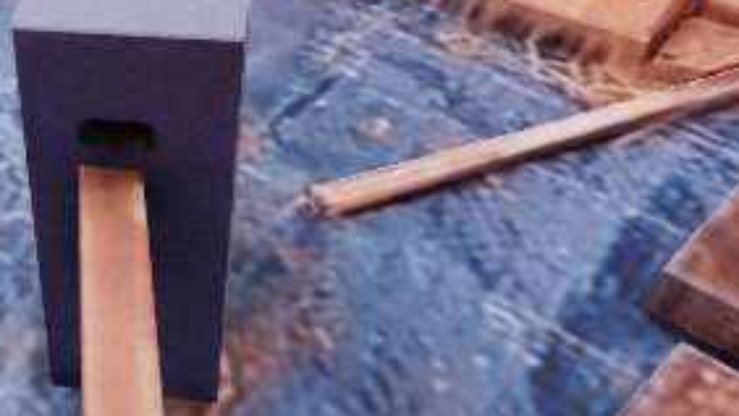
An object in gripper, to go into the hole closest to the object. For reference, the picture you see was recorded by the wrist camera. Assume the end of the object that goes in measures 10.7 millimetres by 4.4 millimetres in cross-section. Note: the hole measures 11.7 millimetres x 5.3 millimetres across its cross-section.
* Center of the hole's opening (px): (115, 134)
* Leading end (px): (110, 170)
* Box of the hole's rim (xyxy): [80, 120, 151, 148]
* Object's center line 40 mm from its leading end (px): (117, 370)
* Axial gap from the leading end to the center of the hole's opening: 2 mm
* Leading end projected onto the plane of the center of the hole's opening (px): (112, 162)
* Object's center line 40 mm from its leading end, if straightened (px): (68, 359)
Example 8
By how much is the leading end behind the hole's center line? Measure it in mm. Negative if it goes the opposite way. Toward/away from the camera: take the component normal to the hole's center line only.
6
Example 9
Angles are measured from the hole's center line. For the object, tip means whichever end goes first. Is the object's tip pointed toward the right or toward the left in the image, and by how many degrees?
Toward the left, 10°
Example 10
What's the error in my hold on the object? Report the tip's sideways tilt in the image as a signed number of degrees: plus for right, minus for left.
-10°
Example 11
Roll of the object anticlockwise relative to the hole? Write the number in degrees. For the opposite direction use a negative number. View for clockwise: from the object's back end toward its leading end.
-12
